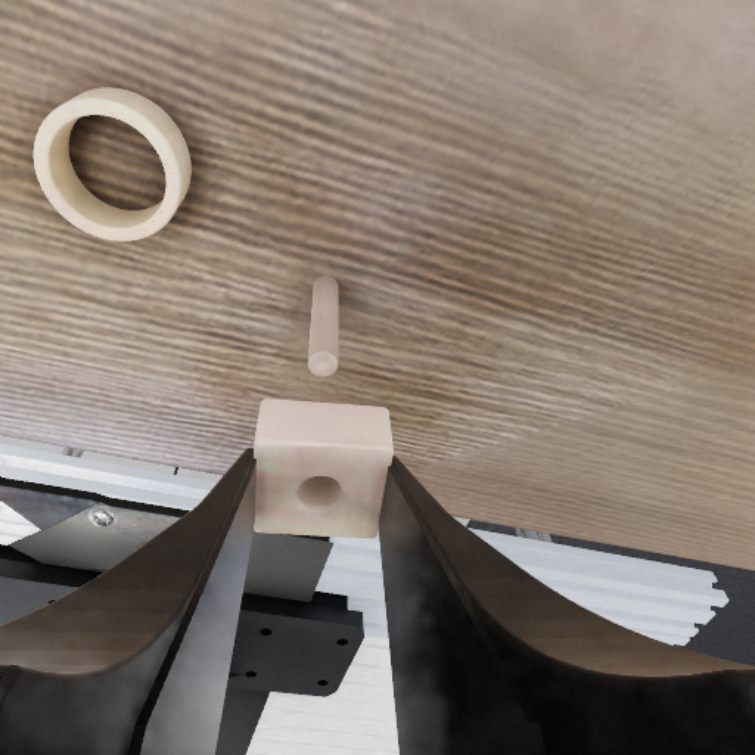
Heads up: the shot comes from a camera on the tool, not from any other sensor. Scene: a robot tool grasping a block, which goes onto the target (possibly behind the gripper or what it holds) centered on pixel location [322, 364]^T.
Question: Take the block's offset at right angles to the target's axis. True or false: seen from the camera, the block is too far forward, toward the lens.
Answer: False
